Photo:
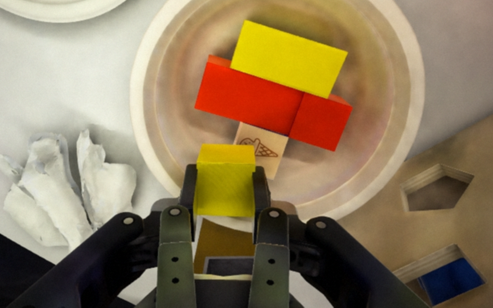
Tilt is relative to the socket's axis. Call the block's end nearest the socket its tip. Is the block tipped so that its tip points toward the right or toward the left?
Its tip points toward the left.
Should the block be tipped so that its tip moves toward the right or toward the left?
Its tip should move toward the right.
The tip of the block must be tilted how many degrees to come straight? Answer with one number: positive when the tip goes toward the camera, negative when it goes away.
-3°
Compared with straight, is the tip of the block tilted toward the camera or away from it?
The tip is tilted 3° toward the camera.
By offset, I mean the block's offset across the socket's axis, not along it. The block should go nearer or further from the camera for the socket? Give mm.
Nearer, 4.1 mm.
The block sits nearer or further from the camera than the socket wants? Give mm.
Further, 4.1 mm.
